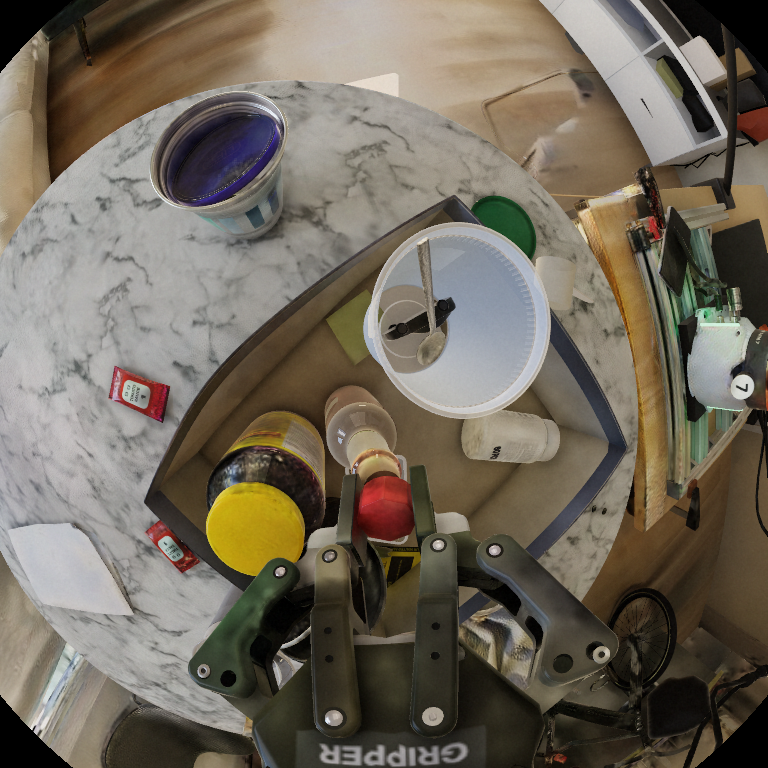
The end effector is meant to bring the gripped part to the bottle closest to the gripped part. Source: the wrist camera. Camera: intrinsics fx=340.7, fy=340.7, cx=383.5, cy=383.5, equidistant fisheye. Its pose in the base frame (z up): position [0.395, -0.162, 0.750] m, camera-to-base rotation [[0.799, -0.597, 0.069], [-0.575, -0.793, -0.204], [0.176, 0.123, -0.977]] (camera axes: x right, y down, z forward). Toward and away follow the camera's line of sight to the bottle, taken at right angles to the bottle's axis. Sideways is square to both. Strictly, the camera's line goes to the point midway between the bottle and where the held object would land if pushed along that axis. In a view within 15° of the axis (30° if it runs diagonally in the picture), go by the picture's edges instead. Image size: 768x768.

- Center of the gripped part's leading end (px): [387, 498]
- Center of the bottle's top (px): [382, 488]
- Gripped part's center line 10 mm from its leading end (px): [387, 513]
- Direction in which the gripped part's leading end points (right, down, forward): [0.03, -0.38, 0.93]
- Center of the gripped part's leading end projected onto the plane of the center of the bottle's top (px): [383, 489]
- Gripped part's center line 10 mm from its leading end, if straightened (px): [392, 508]
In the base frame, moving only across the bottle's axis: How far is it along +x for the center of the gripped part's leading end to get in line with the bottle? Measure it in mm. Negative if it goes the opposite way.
-0.2
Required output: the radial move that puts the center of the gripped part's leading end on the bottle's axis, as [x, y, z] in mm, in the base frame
[-0.2, 0.5, 0.0]
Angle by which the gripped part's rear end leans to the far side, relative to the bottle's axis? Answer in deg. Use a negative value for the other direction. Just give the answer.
10.4
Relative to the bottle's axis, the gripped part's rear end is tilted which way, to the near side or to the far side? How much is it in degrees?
10.4° to the far side
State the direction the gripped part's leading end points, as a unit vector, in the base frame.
[0.31, 0.09, -0.95]
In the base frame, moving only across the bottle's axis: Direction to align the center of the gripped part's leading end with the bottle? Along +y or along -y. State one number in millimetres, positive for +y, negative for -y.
0.5
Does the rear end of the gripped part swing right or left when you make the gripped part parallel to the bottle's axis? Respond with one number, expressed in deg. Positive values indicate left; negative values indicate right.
-16.1
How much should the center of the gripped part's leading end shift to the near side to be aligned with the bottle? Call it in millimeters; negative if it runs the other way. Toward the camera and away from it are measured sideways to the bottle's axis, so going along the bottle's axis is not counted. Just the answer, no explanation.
0.5
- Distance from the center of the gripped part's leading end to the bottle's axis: 0.6 mm
